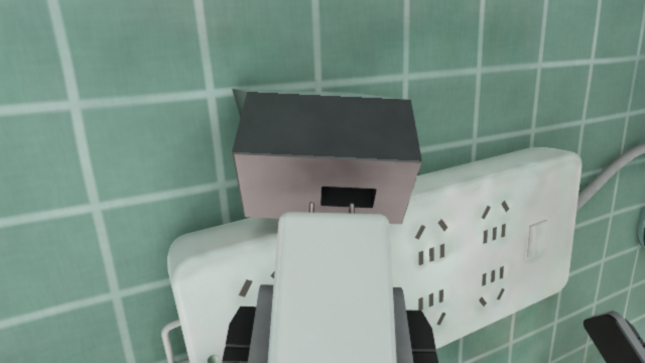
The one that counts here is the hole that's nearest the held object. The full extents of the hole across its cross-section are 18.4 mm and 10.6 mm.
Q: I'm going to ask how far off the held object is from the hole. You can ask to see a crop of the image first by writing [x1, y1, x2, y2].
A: [190, 53, 500, 363]
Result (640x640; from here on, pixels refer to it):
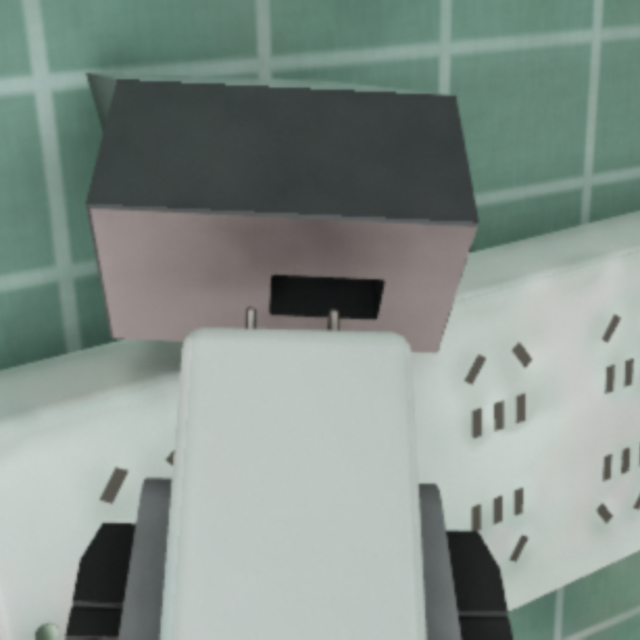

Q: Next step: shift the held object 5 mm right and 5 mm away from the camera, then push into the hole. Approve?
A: Not yet. Swing the held object's back end 14.9° towards the camera, pivoting on its leading end. Then make that move, and push it straight in.

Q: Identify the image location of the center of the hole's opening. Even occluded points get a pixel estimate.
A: (325, 297)

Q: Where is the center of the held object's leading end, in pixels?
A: (292, 315)

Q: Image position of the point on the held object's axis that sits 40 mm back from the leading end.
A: (288, 590)

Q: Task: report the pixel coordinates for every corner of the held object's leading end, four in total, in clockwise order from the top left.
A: (246, 306), (339, 308), (336, 324), (247, 322)

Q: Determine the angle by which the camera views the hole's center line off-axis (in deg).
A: 51.0°

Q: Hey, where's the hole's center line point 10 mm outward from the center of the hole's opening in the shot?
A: (326, 347)

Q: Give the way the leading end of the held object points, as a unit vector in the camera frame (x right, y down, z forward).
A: [0.02, -0.90, 0.44]

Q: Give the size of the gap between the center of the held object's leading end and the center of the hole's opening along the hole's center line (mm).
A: 8 mm

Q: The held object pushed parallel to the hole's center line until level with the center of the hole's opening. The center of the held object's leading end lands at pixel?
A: (293, 278)
